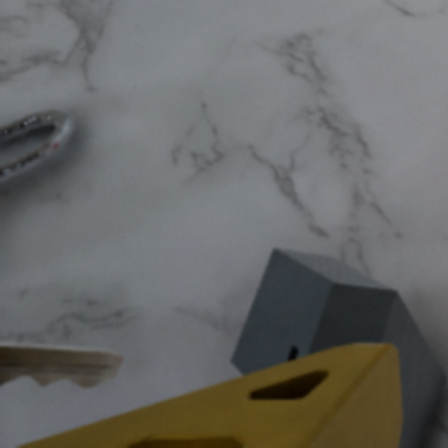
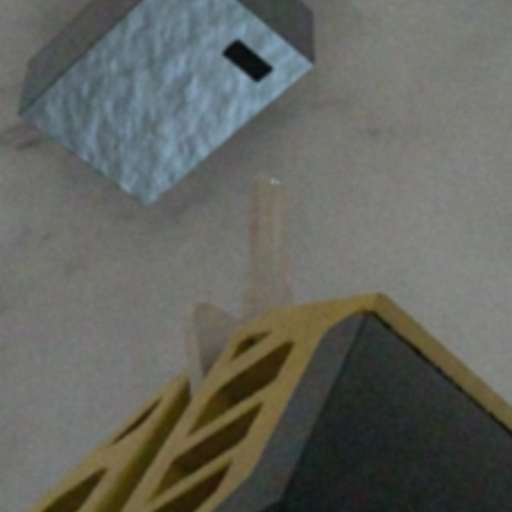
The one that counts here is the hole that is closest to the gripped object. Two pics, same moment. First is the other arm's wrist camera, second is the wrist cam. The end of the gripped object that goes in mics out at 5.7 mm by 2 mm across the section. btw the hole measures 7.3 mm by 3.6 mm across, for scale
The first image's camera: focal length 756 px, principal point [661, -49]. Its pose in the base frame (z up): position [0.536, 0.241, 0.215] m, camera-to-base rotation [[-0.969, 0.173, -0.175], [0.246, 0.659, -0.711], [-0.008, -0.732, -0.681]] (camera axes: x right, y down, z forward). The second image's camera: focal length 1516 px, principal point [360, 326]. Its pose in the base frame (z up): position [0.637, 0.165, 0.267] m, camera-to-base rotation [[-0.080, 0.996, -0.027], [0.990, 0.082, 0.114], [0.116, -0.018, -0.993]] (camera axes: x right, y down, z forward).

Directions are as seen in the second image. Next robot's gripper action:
Move the gripped object 2.9 mm to the left and 2.6 mm away from the viewer. Then push it straight in.
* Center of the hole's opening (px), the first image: [288, 367]
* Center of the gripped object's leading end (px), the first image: [118, 367]
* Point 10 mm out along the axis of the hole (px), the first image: [237, 364]
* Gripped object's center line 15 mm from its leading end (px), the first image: [12, 363]
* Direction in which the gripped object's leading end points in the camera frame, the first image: [0.67, 0.39, 0.63]
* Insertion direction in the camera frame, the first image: [0.68, 0.39, 0.62]
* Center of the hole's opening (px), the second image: [247, 61]
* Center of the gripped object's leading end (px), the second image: [267, 179]
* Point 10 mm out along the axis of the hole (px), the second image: [246, 102]
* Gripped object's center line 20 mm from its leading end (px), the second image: [269, 284]
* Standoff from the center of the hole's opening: 30.5 mm
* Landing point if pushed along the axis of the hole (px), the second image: [268, 46]
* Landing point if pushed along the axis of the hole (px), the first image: [294, 375]

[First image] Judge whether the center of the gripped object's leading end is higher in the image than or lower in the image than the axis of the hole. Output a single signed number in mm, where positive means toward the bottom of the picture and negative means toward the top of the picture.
+1.3
